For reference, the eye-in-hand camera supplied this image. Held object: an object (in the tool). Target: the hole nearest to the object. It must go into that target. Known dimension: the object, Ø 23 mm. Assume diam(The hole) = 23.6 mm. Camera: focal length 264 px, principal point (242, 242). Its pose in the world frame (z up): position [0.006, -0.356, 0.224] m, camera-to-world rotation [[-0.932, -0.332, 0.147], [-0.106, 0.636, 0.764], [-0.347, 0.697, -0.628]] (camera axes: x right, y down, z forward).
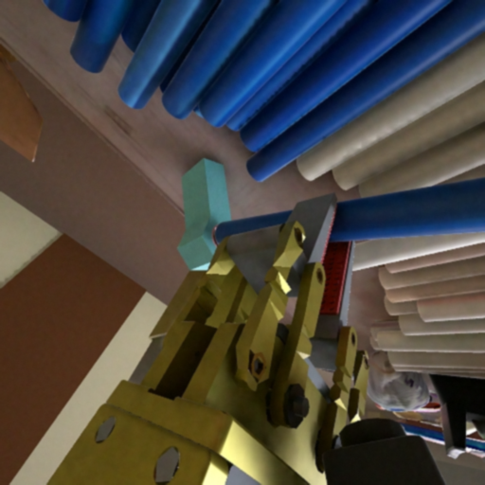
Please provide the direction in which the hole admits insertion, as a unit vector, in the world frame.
[0.64, 0.77, 0.00]
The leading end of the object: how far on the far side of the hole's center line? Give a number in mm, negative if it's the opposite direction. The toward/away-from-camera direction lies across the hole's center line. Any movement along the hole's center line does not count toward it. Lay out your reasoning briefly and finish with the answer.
Leading end at (224, 235), hole at (223, 238)
Gap along the axis ≈ 9.8 mm
Pushed straight in, it lands at (217, 238)
Its miss has a component of 6.0 px towards the camera
Scale that way ≈ 0.83 px/mm
Offset = 6.0 / 0.83 = 7.2 mm
Answer: -7.2
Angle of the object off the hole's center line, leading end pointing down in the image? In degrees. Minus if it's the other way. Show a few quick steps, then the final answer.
Leading end at (224, 235)
50 mm back along its center line: (271, 229)
If it were straight, that would be at (268, 214)
The difference has a component of 15.1 px down in the image
At about 1.4 px/mm, that's 15.1 / 1.4 = 10.8 mm
Its tail end leans asin(10.8 / 50) = 12° that way, so its leading end points up in the image
Answer: -12
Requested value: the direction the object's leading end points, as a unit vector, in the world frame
[0.75, 0.64, -0.14]
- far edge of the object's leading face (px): (233, 231)
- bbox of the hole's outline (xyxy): [213, 225, 233, 250]
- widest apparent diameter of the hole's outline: 26 px
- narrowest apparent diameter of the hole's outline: 19 px
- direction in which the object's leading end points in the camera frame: [-0.72, 0.06, 0.69]
